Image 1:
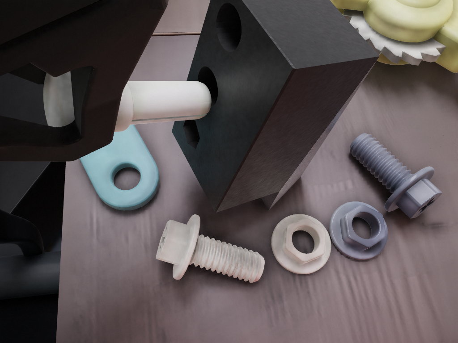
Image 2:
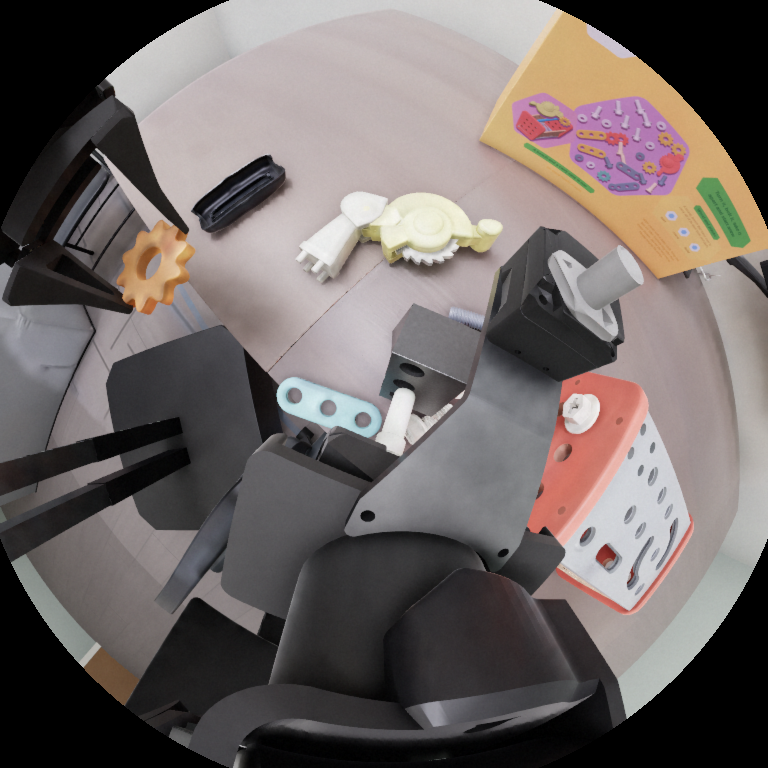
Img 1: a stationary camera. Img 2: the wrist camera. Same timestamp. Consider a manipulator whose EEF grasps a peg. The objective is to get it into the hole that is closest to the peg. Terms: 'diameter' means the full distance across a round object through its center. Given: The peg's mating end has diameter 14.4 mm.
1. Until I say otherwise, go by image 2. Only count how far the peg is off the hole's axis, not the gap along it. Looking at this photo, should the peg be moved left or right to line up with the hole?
It should be moved left.

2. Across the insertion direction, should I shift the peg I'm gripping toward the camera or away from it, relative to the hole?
I should shift it toward the camera.

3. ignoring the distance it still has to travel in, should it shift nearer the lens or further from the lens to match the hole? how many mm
nearer the lens, 3.3 mm

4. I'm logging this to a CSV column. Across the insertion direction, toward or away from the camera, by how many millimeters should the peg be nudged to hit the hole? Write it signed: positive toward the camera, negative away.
3.3

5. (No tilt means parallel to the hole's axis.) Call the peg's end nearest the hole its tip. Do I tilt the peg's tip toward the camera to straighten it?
Yes.

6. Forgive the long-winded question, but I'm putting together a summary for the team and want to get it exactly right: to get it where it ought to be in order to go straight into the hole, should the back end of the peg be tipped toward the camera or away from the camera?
Away

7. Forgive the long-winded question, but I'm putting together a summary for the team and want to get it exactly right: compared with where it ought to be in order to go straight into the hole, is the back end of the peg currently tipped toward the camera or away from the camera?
Toward

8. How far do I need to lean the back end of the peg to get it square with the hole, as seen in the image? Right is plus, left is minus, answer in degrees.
-4°

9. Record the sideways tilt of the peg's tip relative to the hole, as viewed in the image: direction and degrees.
Left, 4°

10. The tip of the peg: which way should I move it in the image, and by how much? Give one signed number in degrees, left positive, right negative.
-4°
